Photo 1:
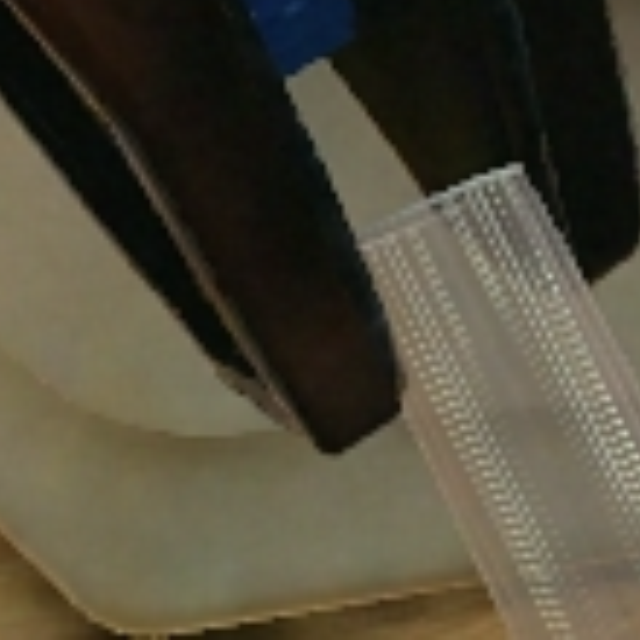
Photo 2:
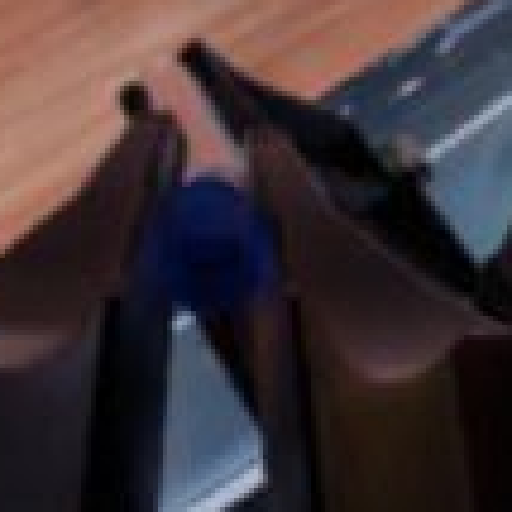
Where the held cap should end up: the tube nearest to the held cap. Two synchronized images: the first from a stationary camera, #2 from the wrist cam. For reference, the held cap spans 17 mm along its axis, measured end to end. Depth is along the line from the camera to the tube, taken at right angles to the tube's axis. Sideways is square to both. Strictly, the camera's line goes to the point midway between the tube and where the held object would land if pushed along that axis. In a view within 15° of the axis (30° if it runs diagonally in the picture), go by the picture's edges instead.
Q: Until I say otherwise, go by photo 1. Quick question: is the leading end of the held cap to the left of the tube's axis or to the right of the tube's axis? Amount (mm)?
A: 3.6 mm left
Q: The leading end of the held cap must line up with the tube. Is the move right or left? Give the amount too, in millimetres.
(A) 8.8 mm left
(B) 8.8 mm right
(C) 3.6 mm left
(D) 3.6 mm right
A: D
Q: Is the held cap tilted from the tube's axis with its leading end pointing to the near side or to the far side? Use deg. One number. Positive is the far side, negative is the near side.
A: 12.5
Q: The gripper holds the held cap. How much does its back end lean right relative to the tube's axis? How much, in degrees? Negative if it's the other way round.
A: -5.9
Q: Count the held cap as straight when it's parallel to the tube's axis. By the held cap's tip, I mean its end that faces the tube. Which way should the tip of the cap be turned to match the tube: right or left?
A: Left
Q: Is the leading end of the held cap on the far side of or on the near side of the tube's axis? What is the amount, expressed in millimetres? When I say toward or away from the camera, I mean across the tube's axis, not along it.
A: 2.1 mm to the far side
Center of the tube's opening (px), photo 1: (425, 210)
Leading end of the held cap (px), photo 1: (289, 74)
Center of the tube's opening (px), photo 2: (217, 195)
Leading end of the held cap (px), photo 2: (210, 203)
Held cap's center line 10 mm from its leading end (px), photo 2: (209, 244)
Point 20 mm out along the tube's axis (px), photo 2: (241, 252)
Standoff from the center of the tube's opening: 10.6 mm
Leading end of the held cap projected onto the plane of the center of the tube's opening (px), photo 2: (199, 176)
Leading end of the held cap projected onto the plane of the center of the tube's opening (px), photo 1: (369, 239)
